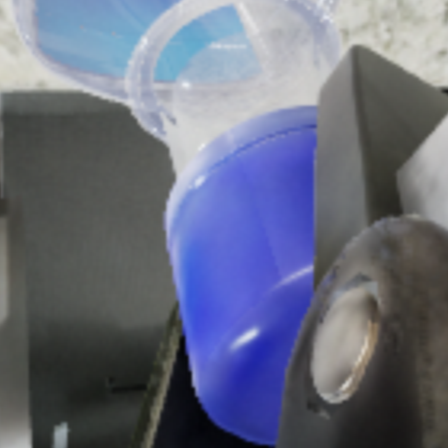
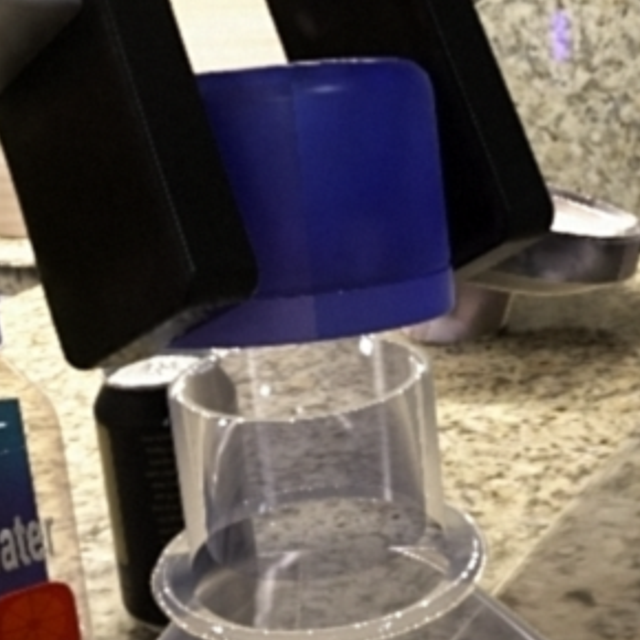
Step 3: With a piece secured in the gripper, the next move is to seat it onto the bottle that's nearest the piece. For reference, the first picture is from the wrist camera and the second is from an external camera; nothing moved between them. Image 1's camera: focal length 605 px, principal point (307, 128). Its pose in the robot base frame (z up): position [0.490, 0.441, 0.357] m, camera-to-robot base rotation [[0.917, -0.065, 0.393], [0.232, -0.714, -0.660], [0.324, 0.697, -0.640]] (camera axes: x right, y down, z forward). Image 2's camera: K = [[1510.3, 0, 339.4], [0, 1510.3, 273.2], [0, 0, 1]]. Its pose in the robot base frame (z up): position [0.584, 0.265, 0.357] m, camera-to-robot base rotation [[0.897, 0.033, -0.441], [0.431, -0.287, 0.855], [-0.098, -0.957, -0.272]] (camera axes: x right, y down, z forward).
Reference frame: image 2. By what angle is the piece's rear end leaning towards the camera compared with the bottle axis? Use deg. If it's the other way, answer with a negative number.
-10
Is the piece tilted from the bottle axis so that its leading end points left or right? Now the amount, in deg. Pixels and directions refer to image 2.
1 deg left
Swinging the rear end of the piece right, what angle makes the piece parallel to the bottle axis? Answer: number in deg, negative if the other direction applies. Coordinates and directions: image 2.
-1
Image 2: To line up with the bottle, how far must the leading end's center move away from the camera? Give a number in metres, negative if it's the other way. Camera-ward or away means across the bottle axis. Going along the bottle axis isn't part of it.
0.000
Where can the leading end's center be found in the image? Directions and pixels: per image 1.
(289, 206)
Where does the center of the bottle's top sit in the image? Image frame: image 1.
(277, 171)
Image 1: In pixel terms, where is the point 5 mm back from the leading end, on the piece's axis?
(300, 234)
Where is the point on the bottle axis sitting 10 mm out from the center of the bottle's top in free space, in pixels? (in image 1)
(301, 233)
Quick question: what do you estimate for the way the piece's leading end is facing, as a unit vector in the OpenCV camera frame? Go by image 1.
[-0.29, -0.58, 0.76]
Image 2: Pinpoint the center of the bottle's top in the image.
(300, 375)
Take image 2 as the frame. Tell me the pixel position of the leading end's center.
(292, 321)
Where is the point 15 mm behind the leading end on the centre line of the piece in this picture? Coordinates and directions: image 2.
(276, 162)
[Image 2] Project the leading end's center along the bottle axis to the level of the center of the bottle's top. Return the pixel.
(298, 376)
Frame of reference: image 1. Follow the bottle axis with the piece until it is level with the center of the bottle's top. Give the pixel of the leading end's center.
(277, 173)
